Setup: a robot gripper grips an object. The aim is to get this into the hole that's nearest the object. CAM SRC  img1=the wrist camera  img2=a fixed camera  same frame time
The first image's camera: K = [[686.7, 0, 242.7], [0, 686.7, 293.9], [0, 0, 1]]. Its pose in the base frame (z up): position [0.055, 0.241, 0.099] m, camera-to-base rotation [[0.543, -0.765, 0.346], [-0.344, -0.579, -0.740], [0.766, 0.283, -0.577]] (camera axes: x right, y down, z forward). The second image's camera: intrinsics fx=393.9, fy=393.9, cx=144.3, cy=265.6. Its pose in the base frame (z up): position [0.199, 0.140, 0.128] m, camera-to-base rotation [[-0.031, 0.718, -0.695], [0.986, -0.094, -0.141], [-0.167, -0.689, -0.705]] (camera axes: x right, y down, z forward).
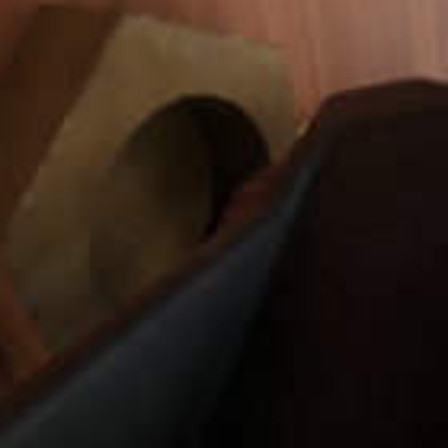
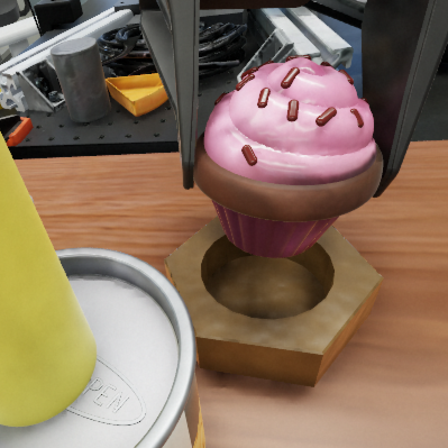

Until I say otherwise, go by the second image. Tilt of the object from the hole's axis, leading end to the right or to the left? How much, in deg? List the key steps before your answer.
Leading end at (268, 230)
50 mm back along its center line: (299, 64)
If it were straight, that would be at (280, 71)
The difference has a component of 19.3 px to the right
At about 4.45 px/mm, that's 19.3 / 4.45 = 4.3 mm
Its rear end leans asin(4.3 / 50) = 5° that way, so its leading end points to the left
Answer: 5° left
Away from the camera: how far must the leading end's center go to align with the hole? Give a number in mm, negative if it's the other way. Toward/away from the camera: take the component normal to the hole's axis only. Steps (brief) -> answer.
The second image: leading end at (268, 230), hole at (264, 267)
The first image: leading end at (275, 252), hole at (194, 229)
Let g be the gap along the axis, d the offset away from the second image's camera, and s the offset to the right in the second image
s ≈ 0.4 mm
In the second image it looks 11.9 mm out along the axis: 0.69 g + 0.72 d = 11.9
In the first image it looks 13.2 mm out along the axis: 0.76 g - 0.44 d - 0.48 s = 13.2
Solving: g = 17.5 mm, d = -0.2 mm
Answer: 0.2
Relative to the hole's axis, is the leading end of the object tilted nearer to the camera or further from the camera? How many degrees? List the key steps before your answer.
Leading end at (268, 230)
50 mm back along its center line: (299, 64)
If it were straight, that would be at (280, 71)
The difference has a component of 7.8 px further from the camera
At about 1.66 px/mm, that's 7.8 / 1.66 = 4.7 mm
Its rear end leans asin(4.7 / 50) = 5° that way, so its leading end points nearer to the camera
Answer: 5° nearer
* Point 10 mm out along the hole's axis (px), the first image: (238, 243)
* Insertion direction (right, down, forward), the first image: [-0.77, -0.28, 0.58]
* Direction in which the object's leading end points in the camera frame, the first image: [-0.68, -0.27, 0.68]
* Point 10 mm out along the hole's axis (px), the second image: (266, 247)
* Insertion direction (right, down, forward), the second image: [0.17, 0.69, 0.71]
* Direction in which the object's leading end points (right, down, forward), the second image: [0.06, 0.75, 0.66]
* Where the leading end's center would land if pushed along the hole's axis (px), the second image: (266, 267)
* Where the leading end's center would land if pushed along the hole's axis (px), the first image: (194, 227)
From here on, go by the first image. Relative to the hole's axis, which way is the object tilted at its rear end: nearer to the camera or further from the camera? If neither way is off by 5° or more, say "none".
Nearer
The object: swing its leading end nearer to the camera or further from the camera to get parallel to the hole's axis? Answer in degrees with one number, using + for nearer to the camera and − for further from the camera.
7
